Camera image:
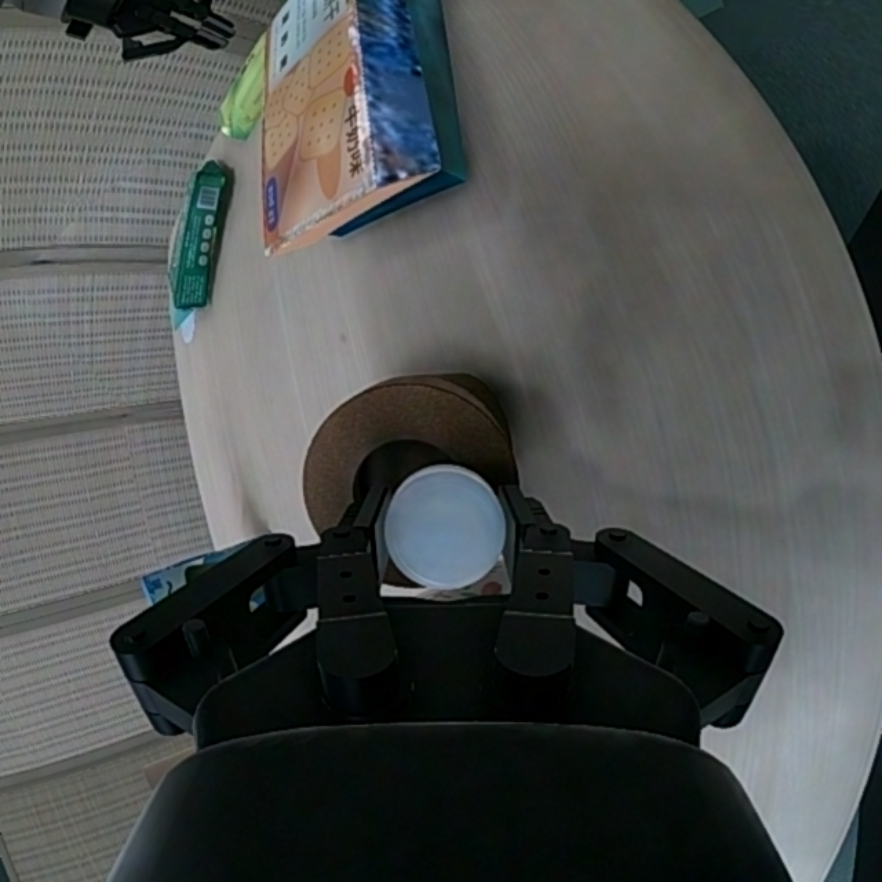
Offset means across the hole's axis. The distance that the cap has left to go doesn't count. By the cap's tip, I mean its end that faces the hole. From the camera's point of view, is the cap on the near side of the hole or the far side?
The far side.

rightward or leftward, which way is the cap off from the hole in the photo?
rightward

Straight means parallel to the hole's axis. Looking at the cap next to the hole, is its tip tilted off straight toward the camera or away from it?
Its tip is tilted off away from the camera.

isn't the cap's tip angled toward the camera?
no
